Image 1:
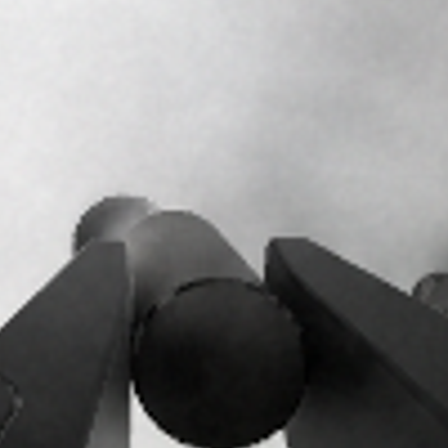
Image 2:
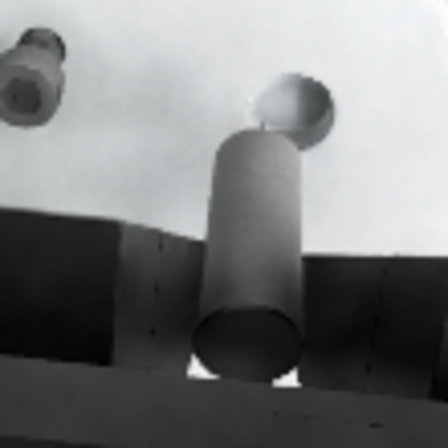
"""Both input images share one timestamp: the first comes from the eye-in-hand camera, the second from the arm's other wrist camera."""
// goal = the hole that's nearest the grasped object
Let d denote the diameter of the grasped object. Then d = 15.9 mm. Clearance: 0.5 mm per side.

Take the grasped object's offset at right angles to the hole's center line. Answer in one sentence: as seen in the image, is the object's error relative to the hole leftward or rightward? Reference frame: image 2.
Its error is leftward.
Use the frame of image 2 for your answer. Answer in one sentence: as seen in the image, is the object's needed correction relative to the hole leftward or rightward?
Its needed correction is rightward.
